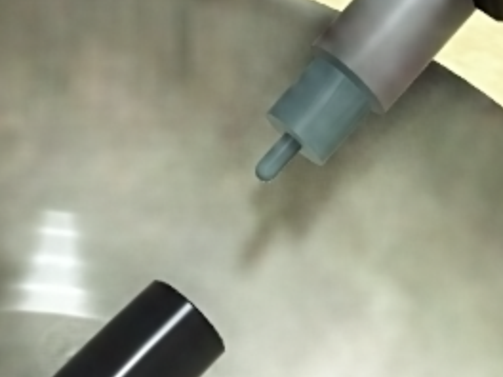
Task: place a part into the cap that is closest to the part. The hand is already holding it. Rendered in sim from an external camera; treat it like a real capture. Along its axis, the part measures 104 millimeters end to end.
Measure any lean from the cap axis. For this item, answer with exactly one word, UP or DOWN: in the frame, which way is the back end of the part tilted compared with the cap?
UP

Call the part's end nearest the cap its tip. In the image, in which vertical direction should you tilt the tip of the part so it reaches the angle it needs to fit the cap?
Up

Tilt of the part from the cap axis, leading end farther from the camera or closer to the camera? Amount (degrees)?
Farther, 9°

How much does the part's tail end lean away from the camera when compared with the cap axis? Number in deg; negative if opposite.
-9

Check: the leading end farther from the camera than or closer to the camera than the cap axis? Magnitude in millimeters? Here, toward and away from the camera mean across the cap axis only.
Farther, 1.2 mm
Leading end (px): (258,179)
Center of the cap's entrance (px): (190,315)
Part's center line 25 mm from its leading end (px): (391,30)
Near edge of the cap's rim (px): (197,309)
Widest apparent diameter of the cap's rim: 88 px
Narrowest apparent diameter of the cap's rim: 18 px
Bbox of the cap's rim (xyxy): [158, 283, 222, 347]
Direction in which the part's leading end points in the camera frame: [-0.66, 0.75, -0.06]
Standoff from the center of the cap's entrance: 18.5 mm
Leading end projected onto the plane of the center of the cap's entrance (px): (154,281)
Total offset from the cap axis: 6.1 mm
